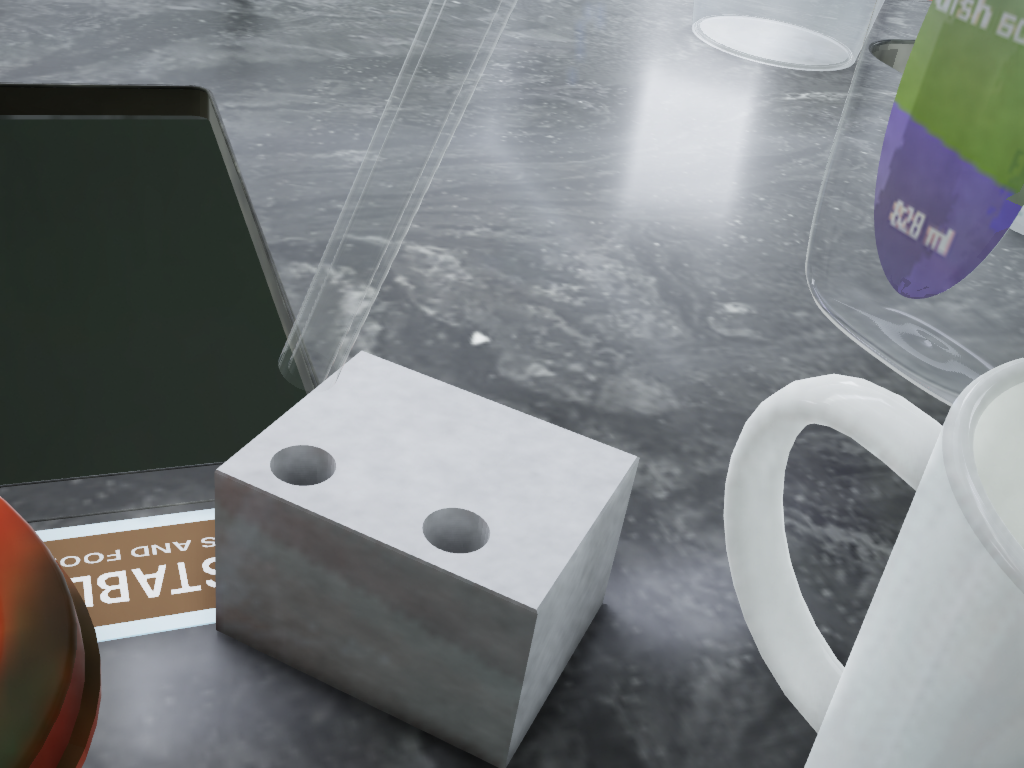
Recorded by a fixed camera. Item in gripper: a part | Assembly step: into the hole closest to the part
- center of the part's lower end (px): [307, 369]
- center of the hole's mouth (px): [303, 464]
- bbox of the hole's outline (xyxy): [270, 445, 336, 485]
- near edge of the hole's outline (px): [302, 485]
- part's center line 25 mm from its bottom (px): [358, 255]
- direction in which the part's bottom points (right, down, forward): [-0.42, 0.67, 0.61]
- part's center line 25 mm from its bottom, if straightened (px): [314, 231]
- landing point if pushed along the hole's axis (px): [303, 464]
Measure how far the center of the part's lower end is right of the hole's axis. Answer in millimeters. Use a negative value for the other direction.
0
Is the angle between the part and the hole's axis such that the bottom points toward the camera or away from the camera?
away
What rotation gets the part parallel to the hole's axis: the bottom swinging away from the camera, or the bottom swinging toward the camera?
toward
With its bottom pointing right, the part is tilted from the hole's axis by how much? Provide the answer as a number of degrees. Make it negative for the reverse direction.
-16
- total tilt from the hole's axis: 19 deg
